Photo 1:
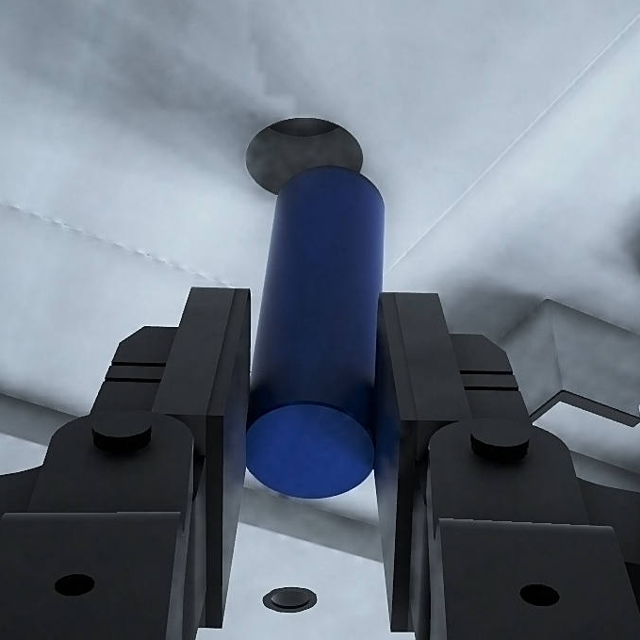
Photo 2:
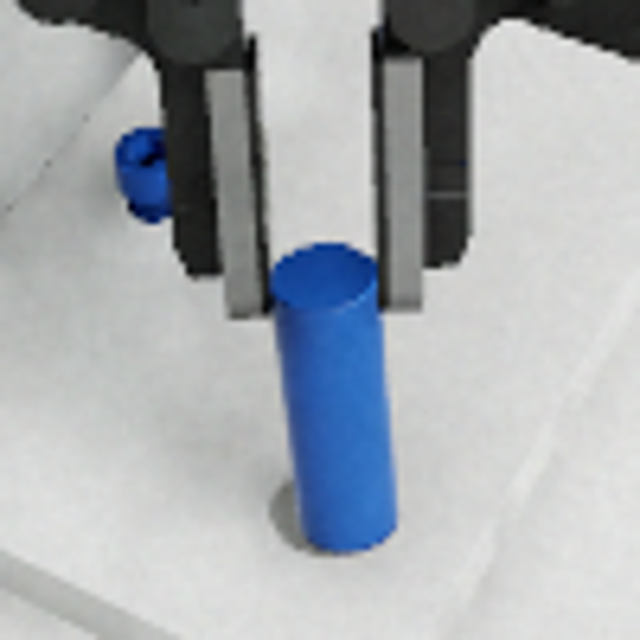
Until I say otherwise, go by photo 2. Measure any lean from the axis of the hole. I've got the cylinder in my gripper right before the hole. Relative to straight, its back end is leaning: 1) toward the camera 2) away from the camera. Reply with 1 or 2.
2

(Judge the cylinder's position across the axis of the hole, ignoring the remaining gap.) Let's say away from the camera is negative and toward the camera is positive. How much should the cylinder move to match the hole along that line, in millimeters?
-4.9 mm

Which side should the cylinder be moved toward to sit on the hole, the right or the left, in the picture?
left

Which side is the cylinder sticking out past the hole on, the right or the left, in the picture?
right

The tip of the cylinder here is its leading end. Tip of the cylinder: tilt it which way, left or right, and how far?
5° to the left
